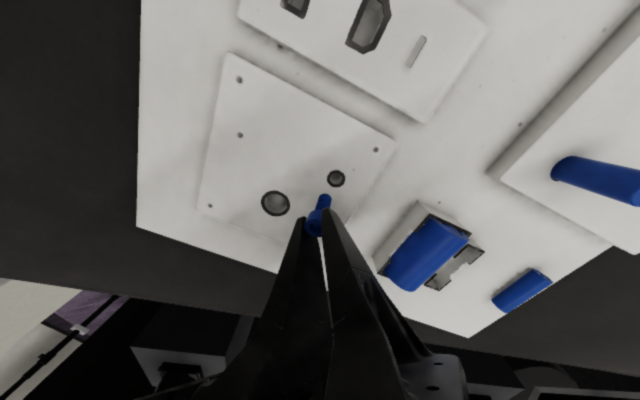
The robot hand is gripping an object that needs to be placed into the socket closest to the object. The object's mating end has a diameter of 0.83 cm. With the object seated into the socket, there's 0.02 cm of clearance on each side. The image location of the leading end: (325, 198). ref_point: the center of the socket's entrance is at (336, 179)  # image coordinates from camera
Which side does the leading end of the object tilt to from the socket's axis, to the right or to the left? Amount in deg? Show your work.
Leading end at (325, 198)
20 mm back along its center line: (319, 217)
If it were straight, that would be at (325, 214)
The difference has a component of 6.3 px to the left
At about 1.81 px/mm, that's 6.3 / 1.81 = 3.5 mm
Its tail end leans asin(3.5 / 20) = 10° that way, so its leading end points to the right
Answer: right, 10 degrees
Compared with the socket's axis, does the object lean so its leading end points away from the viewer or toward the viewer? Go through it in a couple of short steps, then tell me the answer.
Leading end at (325, 198)
20 mm back along its center line: (319, 217)
If it were straight, that would be at (325, 214)
The difference has a component of 3.0 px away from the viewer
At about 1.54 px/mm, that's 3.0 / 1.54 = 1.9 mm
Its tail end leans asin(1.9 / 20) = 5° that way, so its leading end points toward the viewer
Answer: toward
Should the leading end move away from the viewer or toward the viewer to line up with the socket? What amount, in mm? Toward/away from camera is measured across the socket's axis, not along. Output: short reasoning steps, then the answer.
Leading end at (325, 198), socket at (336, 179)
Gap along the axis ≈ 16.3 mm
Pushed straight in, it lands at (325, 188)
Its miss has a component of 8.2 px away from the viewer
Scale that way ≈ 1.31 px/mm
Offset = 8.2 / 1.31 = 6.3 mm
Answer: toward, 6.3 mm
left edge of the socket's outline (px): (329, 179)
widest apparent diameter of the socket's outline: 13 px
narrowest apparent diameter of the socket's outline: 12 px
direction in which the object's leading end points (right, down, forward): [0.18, -0.55, 0.82]
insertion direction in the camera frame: [0.02, -0.46, 0.89]
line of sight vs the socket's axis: 21 degrees
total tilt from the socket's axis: 11 degrees
